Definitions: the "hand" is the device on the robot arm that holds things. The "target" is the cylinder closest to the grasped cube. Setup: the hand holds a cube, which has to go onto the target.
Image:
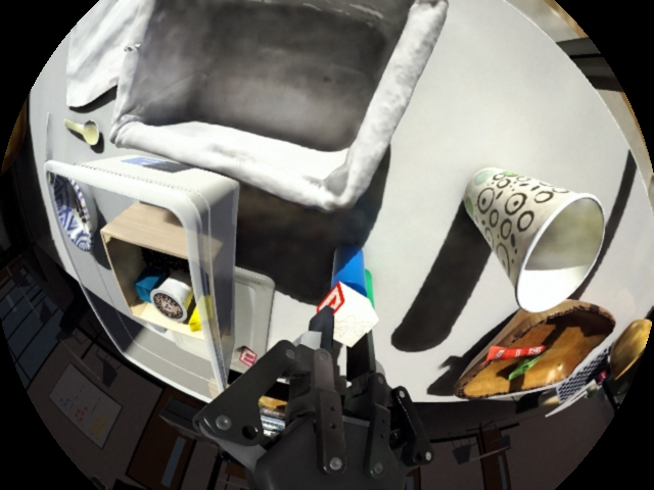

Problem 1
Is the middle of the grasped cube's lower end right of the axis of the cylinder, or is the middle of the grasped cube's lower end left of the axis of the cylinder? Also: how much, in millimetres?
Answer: 4.3 mm left
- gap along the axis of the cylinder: 7.5 mm
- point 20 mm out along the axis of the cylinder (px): [348, 313]

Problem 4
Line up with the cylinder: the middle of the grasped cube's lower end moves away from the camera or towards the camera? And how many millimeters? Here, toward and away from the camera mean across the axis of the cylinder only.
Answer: 2.3 mm towards
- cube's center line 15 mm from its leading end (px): [345, 314]
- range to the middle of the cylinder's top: 18.7 cm

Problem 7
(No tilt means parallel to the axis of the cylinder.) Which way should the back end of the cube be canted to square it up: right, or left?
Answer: It should be canted left.

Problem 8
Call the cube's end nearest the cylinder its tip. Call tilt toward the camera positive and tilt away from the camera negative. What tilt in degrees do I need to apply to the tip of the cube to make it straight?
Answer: +13°
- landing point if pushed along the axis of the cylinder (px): [343, 297]
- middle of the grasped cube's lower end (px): [342, 304]
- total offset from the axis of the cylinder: 4.9 mm
